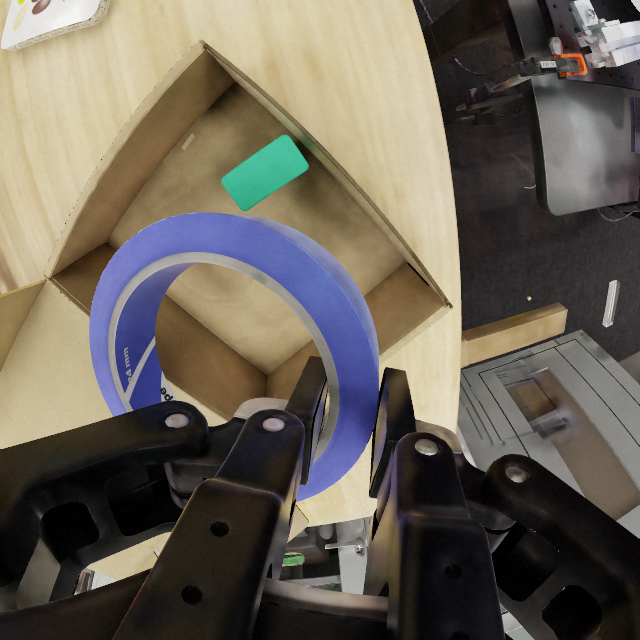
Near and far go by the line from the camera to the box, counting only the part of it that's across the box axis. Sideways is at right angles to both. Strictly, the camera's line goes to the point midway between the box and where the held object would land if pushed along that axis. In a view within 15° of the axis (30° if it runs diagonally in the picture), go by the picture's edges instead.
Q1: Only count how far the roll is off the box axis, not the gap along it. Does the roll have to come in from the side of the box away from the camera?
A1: Yes

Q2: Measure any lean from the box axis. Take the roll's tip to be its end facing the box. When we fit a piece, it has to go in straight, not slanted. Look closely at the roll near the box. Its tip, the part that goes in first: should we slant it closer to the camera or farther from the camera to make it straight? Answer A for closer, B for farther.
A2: A

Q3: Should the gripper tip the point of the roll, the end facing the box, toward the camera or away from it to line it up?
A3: Toward the camera

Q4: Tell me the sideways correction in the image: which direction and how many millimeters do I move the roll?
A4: Left, 13.8 mm

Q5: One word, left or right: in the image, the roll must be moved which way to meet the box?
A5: left

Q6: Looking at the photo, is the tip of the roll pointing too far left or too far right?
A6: It's pointing too far right.

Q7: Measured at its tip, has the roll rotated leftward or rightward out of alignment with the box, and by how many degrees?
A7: Rightward, 17°
